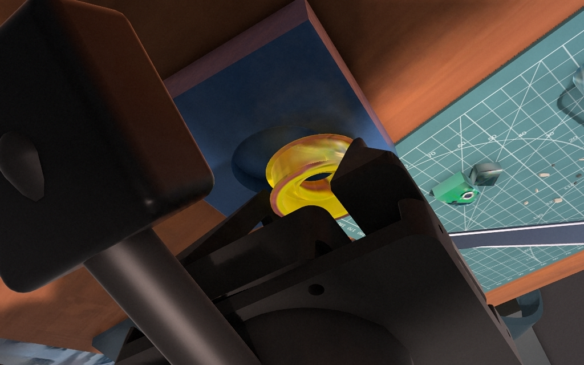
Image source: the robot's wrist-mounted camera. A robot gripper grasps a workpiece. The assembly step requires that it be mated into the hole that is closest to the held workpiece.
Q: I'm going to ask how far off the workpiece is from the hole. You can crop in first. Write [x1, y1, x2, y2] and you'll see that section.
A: [130, 10, 420, 300]
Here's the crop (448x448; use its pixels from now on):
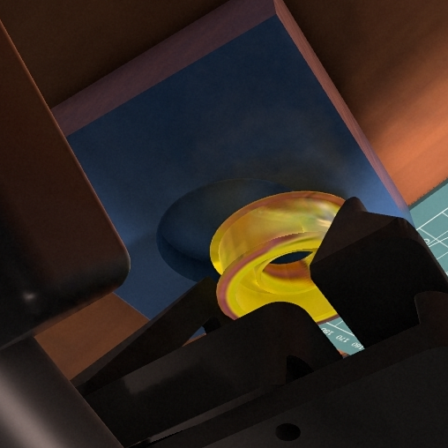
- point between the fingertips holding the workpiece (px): (287, 254)
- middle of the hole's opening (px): (237, 237)
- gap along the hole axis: 4.4 mm
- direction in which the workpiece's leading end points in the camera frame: [-0.15, -0.80, 0.58]
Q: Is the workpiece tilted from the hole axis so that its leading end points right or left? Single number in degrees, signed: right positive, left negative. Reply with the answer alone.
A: -3
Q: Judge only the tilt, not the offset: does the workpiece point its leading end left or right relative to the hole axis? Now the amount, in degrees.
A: 3° left
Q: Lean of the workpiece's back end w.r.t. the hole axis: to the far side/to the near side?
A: far side
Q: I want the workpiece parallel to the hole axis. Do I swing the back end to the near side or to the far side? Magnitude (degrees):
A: 4° to the near side
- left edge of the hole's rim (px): (157, 248)
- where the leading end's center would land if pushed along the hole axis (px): (285, 233)
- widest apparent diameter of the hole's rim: 162 px
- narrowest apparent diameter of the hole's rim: 107 px
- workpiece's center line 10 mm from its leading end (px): (293, 269)
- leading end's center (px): (287, 243)
